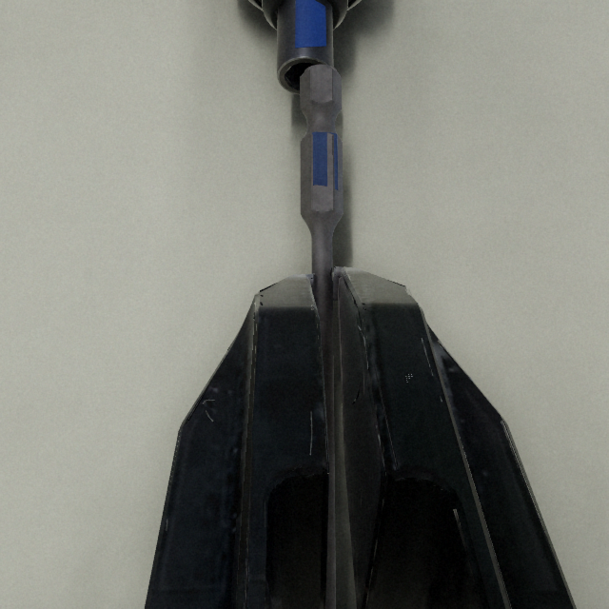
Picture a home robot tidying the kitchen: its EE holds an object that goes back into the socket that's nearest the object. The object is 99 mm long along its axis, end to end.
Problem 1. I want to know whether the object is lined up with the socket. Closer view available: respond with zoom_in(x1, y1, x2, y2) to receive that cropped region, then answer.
zoom_in(240, 10, 560, 330)
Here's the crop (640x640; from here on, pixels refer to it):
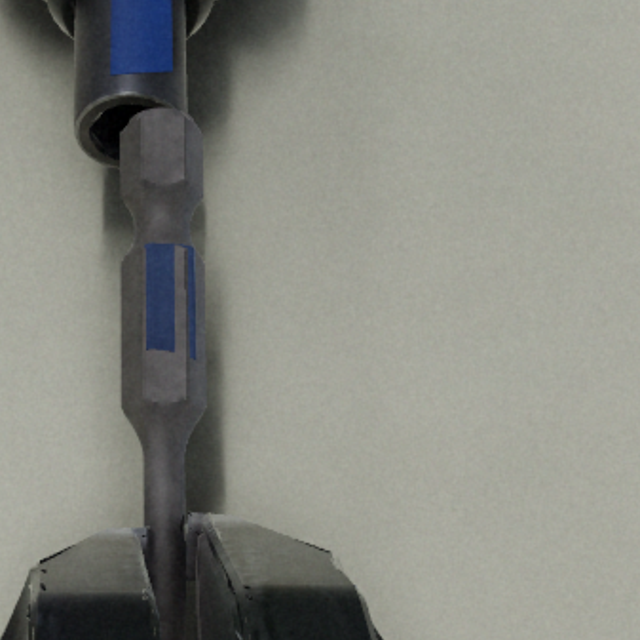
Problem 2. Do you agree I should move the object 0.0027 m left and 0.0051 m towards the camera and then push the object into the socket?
No. That move goes the wrong way. Tilt the object's back end 12 deg towards the camera, pivoting on its leading end. Move the object 0.0027 m left and 0.0051 m away from the camera. Then push it straight in.
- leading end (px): (161, 122)
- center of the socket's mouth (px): (130, 133)
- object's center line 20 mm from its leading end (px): (163, 346)
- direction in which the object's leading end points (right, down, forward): [0.00, -0.99, 0.16]
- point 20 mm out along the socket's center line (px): (131, 324)
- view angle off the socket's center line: 50 deg
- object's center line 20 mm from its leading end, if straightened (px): (163, 323)
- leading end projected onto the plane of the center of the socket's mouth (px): (161, 93)
